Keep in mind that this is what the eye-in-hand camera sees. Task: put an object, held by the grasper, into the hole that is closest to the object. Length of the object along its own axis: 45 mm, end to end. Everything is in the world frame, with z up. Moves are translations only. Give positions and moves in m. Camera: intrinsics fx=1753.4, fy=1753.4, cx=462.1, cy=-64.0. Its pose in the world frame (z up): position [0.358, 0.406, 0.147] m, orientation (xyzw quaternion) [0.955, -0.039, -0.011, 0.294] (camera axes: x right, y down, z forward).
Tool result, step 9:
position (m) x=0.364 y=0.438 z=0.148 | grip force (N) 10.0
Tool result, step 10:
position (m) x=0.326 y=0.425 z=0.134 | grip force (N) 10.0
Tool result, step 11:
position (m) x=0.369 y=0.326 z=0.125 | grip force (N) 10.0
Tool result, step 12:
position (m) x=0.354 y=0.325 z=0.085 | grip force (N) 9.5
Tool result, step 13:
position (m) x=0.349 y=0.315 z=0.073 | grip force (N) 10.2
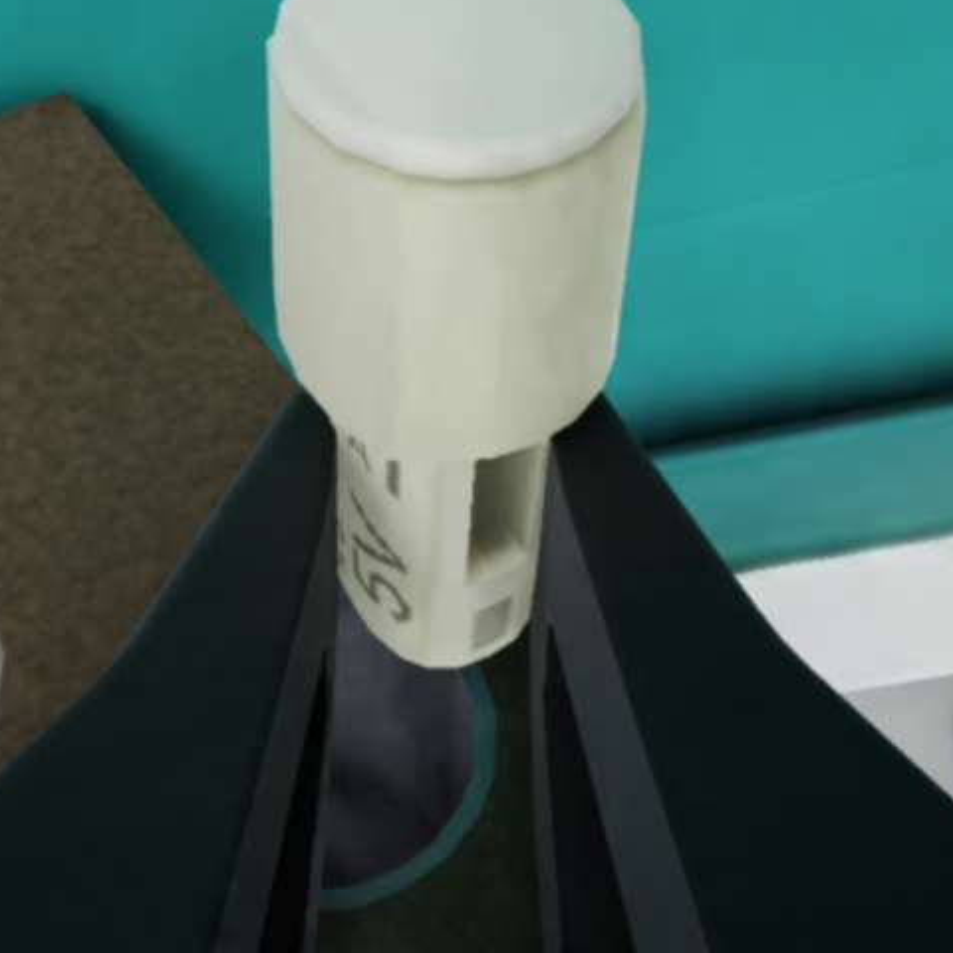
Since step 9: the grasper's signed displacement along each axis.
x=-0.015 y=-0.123 z=-0.075
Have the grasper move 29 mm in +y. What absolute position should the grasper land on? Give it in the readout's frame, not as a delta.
x=0.349 y=0.344 z=0.073
